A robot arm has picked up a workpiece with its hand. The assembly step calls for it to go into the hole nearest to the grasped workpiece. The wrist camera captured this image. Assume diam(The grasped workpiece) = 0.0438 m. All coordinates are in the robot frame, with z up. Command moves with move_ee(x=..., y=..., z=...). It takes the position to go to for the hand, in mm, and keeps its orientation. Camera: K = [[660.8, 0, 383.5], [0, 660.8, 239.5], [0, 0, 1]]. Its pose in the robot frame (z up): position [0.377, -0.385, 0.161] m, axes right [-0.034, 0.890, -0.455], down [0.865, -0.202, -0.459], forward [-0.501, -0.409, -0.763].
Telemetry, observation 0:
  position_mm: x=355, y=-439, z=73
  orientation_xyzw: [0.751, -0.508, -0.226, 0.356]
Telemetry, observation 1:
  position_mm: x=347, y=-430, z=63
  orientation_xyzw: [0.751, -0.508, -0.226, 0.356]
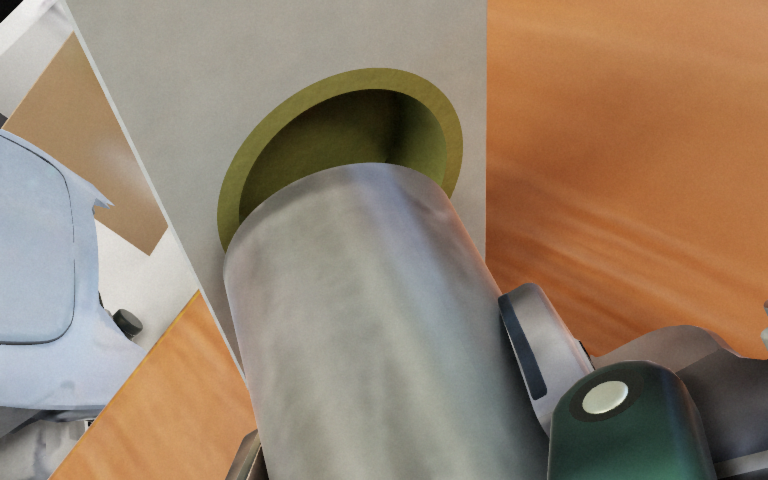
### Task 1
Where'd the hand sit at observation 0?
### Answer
x=355, y=-439, z=73
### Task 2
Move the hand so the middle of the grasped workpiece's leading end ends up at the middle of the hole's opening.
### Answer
move_ee(x=333, y=-430, z=63)
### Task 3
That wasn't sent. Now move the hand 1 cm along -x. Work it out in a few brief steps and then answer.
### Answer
Now at x=347, y=-430, z=63
Move by x=-10, y=0, z=0
x: 347 - 10 = 337
y: -430 + 0 = -430
z: 63 + 0 = 63
Answer: move_ee(x=337, y=-430, z=63)
